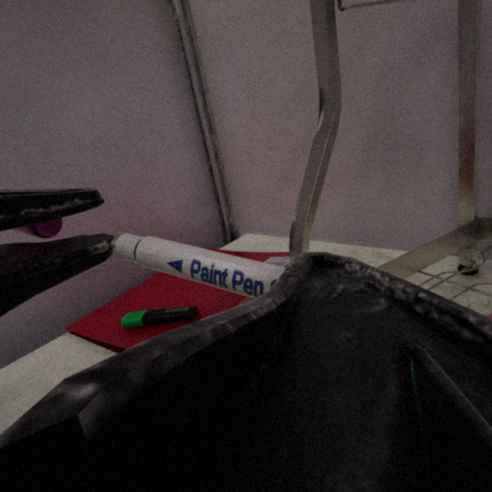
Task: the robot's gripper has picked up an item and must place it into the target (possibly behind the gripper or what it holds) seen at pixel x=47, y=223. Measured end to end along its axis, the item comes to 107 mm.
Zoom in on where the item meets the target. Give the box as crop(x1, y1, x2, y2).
crop(0, 130, 240, 370)
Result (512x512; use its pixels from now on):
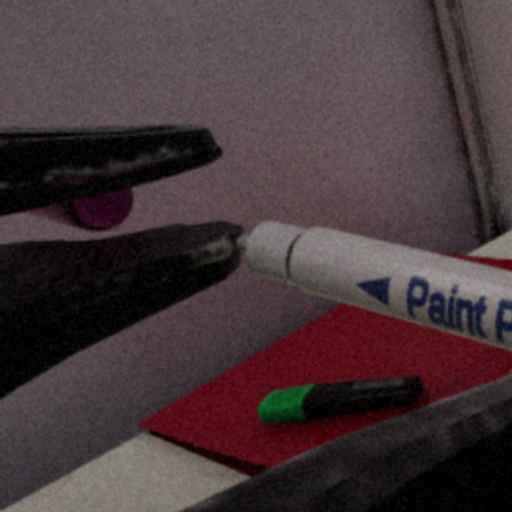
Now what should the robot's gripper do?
Tilt the item's rear end 2° up in the image and 13° towards the camera, pivoting on its leading end. Shift the item 2 mm up in the image and 8 mm towards the camera. Then push it straight in.
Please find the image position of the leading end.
[239, 240]
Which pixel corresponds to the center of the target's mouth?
[101, 199]
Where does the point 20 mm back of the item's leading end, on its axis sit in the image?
[344, 268]
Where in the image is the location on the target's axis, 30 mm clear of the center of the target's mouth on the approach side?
[193, 217]
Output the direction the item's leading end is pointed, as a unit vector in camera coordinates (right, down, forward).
[-0.88, -0.19, 0.44]
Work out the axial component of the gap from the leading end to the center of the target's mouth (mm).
30
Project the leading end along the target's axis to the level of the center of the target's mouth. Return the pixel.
[145, 220]
